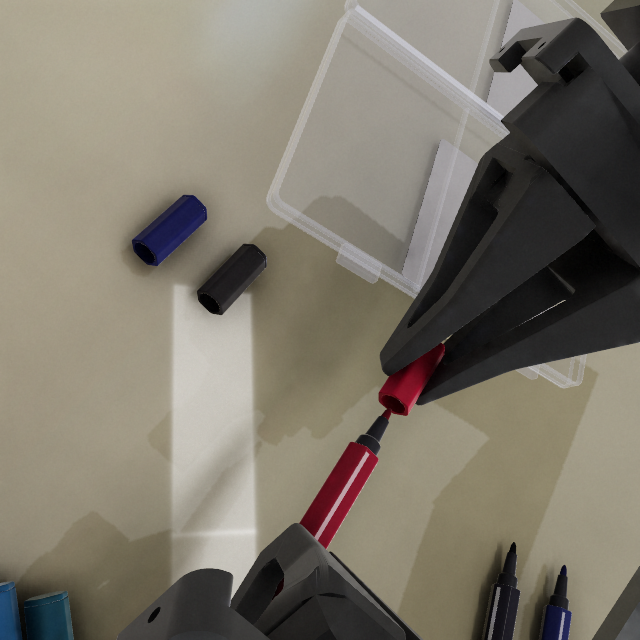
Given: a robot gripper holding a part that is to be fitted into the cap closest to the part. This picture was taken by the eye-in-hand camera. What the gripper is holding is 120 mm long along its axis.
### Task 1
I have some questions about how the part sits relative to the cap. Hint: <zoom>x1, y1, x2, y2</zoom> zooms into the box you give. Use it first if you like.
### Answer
<zoom>290, 350, 440, 500</zoom>
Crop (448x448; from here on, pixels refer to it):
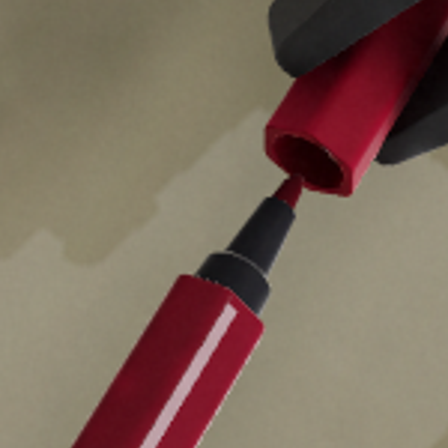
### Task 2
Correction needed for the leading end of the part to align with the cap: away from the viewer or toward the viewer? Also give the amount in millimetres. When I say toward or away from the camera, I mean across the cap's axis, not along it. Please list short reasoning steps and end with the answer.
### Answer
Leading end at x=300, y=173, cap at x=307, y=162
Gap along the axis ≈ 2.4 mm
Pushed straight in, it lands at x=311, y=156
Its miss has a component of 7.5 px toward the viewer
Scale that way ≈ 4.48 px/mm
Offset = 7.5 / 4.48 = 1.7 mm
Answer: 1.7 mm away
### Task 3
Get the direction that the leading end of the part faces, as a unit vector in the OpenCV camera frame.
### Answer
[0.51, -0.69, 0.51]
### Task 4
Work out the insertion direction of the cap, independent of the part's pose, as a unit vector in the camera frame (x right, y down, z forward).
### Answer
[0.52, -0.70, 0.49]
